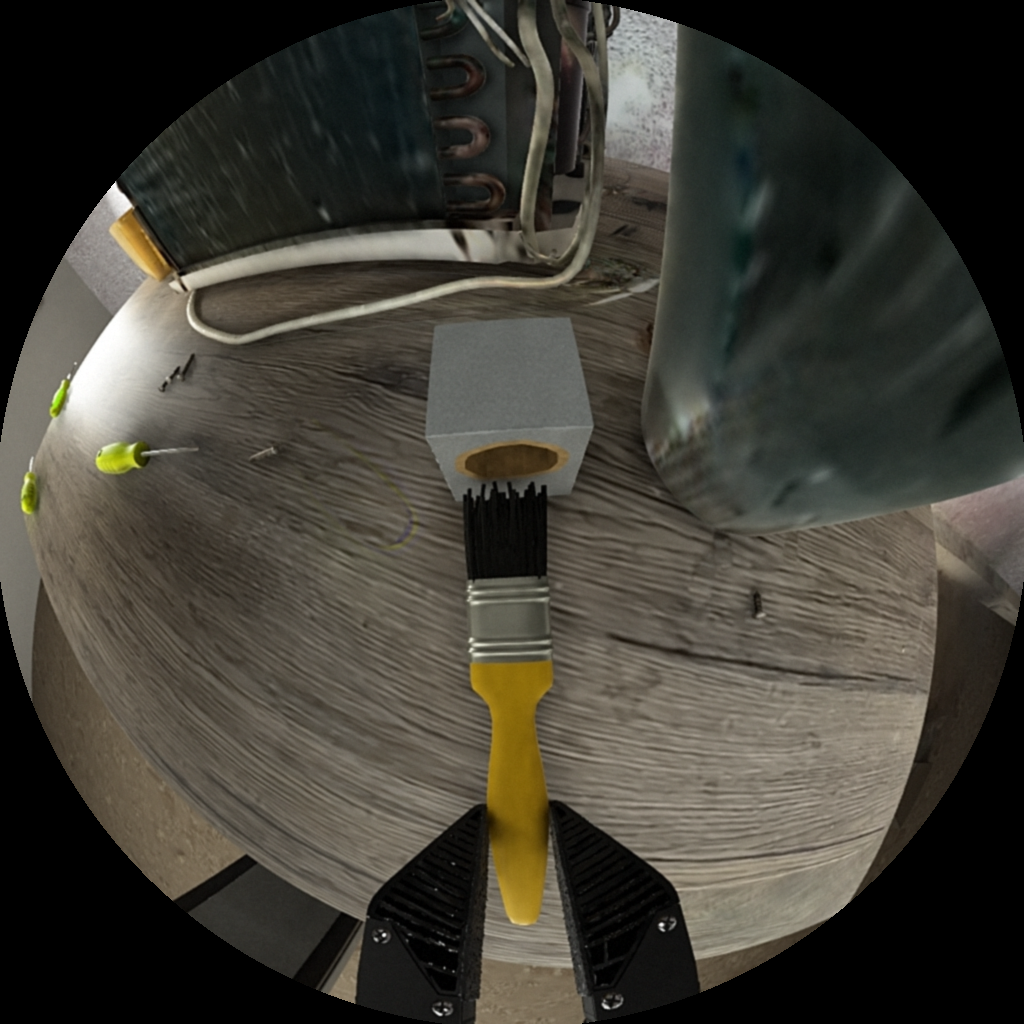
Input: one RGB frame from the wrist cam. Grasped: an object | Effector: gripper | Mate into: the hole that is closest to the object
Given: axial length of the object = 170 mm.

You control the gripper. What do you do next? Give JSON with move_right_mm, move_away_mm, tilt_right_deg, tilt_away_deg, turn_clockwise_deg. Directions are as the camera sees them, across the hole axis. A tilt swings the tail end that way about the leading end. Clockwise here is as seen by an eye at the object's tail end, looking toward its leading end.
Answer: {"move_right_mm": 3.0, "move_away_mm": -7.8, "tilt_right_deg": 1, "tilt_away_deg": 0, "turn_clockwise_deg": 0}
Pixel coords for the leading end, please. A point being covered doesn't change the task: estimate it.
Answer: (503, 488)
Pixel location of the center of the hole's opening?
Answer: (511, 461)
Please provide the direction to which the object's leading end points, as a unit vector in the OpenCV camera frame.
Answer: [-0.04, -0.95, 0.31]
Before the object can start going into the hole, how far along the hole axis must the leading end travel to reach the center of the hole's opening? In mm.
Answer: 6 mm
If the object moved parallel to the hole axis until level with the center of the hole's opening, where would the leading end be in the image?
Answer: (502, 472)
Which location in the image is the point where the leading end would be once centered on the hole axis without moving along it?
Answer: (512, 478)
